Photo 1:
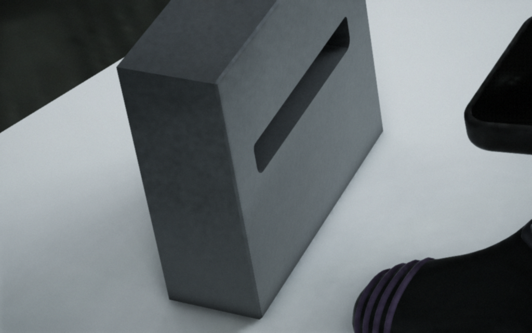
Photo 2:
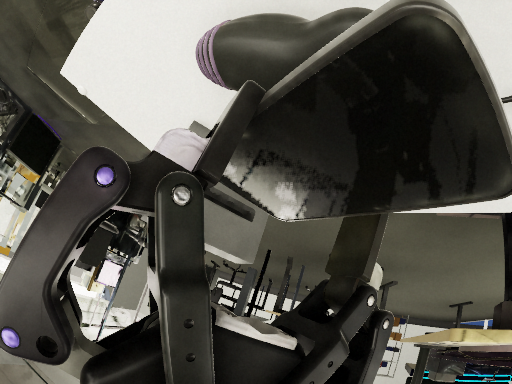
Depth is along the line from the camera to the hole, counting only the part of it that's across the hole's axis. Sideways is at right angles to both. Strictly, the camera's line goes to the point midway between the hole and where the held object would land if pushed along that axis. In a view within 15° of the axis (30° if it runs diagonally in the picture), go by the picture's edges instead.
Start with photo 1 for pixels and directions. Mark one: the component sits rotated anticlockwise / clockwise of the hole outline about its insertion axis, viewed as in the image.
clockwise
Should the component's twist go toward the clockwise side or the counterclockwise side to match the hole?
counterclockwise
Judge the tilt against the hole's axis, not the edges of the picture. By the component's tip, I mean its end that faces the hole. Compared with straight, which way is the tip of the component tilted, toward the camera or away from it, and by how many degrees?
Away from the camera, 3.1°
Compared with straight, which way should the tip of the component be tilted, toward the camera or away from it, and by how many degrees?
Toward the camera, 3.1°
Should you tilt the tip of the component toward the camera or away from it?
toward
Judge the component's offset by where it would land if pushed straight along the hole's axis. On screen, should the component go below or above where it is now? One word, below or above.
below
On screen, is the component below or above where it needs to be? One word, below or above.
above
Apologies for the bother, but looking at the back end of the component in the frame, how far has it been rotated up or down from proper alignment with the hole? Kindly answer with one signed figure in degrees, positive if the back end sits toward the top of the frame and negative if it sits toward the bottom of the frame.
+4.7°
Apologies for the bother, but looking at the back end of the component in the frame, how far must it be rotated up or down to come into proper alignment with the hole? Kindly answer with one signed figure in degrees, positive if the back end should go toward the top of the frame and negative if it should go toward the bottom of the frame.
-4.7°
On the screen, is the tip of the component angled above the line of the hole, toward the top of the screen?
No
